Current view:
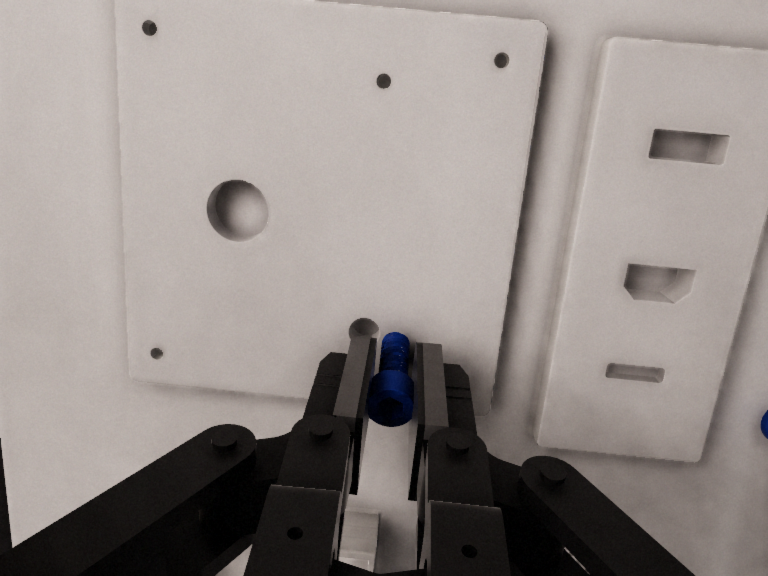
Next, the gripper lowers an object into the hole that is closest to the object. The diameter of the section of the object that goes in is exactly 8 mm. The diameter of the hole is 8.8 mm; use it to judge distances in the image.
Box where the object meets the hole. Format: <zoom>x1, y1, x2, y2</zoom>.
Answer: <zoom>300, 300, 450, 450</zoom>
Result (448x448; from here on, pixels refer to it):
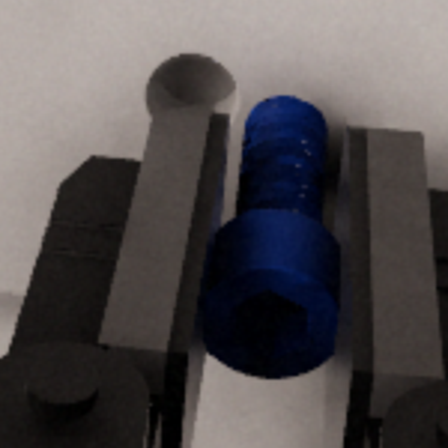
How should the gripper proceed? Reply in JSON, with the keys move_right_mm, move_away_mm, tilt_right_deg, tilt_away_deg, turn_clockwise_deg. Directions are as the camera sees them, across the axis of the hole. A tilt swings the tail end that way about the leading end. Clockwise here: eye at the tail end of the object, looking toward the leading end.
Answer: {"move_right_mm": -9.5, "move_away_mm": -0.8, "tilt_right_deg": -1, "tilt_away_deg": -14, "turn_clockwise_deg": 0}
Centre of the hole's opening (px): [192, 98]
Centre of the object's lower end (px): [286, 126]
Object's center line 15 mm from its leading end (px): [278, 225]
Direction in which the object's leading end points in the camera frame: [0.07, -0.52, 0.85]
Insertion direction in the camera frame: [0.05, -0.29, 0.96]
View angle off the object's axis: 36°
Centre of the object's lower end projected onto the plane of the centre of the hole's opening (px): [286, 120]
